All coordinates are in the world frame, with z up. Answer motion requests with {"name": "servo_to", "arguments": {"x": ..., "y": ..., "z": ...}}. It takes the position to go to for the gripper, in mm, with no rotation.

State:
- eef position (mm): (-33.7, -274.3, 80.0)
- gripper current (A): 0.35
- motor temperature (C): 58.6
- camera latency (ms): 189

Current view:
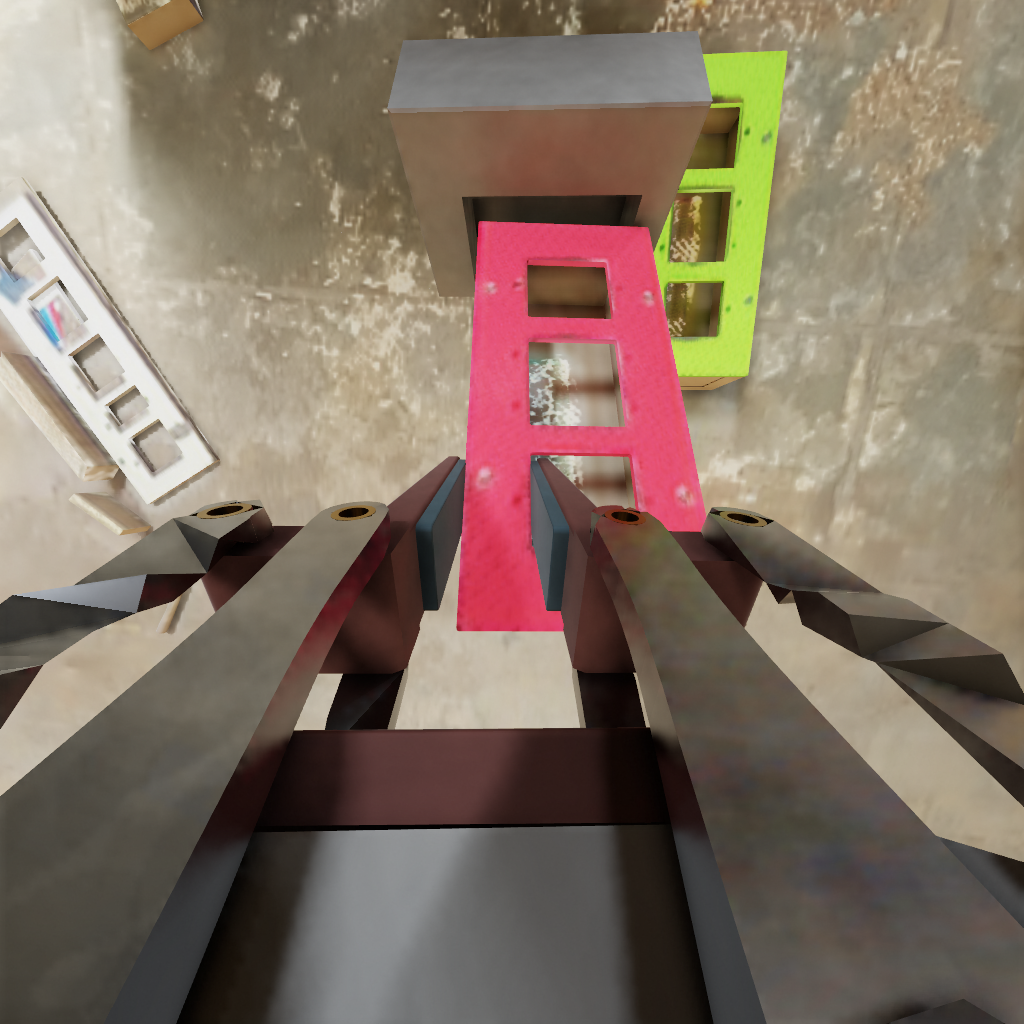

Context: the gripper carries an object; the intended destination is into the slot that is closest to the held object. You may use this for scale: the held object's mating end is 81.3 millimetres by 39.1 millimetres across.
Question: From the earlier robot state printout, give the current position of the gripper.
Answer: (-33.7, -274.3, 80.0)
